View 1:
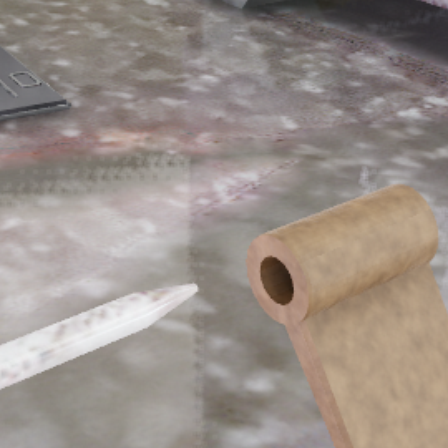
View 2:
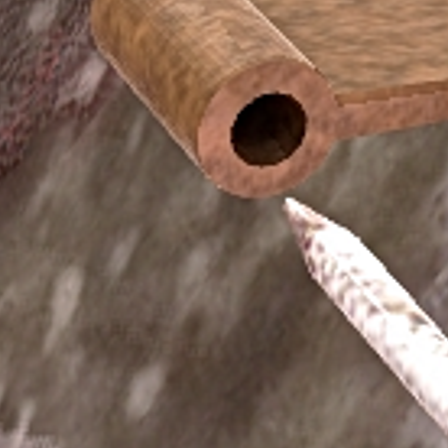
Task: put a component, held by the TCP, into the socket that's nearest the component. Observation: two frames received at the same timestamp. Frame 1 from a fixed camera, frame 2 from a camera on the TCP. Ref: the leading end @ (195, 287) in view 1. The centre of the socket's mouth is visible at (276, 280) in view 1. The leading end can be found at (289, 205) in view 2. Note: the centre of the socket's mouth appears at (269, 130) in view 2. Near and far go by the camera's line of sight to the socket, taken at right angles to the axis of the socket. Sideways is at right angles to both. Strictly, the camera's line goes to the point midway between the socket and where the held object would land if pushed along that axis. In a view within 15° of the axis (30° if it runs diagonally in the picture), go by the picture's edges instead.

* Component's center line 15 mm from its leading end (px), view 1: (97, 326)
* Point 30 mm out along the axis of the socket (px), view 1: (91, 359)
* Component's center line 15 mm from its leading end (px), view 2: (365, 293)
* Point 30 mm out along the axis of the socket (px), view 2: (418, 293)
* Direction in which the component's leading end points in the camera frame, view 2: [-0.51, -0.52, 0.69]
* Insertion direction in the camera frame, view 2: [-0.51, -0.51, 0.70]
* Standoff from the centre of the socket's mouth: 12.3 mm
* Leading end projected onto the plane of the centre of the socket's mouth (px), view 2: (233, 141)
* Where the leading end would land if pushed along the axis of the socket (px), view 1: (265, 259)
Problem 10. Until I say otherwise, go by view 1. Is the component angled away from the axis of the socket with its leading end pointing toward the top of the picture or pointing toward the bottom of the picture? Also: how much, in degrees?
0.0 degrees
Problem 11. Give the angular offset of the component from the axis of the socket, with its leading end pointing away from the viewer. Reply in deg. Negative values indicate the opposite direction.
-1.0
